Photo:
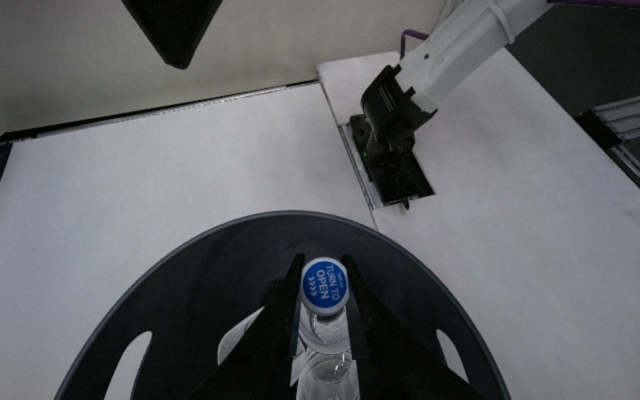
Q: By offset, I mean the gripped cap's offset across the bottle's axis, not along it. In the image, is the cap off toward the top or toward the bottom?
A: Top
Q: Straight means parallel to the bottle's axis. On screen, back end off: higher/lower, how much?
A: Higher, 9°
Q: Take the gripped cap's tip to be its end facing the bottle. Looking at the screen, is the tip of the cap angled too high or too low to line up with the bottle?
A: Too low
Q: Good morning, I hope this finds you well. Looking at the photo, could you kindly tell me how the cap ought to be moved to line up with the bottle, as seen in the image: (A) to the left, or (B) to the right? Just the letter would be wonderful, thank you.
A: B
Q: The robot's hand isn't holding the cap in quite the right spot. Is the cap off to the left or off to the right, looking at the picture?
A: It's off to the left.
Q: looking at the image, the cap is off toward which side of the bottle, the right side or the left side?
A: the left side
